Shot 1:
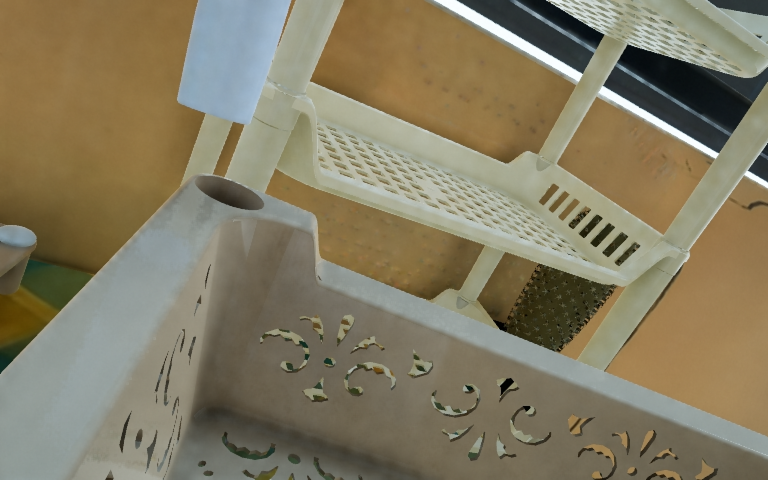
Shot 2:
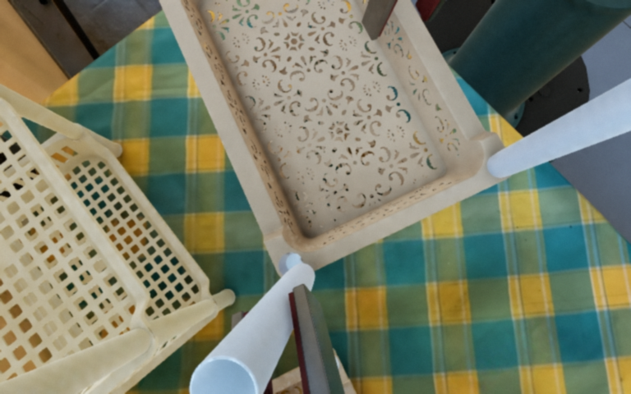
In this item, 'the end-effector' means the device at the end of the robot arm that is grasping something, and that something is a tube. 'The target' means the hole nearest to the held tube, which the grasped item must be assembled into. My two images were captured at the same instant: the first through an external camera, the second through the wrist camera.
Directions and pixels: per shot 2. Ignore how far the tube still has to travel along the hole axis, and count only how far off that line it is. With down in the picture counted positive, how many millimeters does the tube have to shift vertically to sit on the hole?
-5.5 mm

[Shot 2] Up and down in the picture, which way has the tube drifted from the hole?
Down

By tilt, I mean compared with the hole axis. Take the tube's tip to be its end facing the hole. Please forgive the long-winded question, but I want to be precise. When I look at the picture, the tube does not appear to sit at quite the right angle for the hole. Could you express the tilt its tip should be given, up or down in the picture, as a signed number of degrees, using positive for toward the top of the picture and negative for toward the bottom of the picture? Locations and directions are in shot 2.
-9°

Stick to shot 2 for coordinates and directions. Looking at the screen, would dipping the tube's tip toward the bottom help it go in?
Yes

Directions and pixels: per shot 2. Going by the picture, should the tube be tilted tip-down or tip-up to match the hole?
tip-down

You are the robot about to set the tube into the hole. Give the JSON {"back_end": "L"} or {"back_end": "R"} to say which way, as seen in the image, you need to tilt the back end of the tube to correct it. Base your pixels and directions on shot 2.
{"back_end": "R"}

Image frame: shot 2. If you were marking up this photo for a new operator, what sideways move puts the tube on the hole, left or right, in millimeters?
Left, 8.5 mm

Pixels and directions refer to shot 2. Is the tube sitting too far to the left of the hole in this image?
No
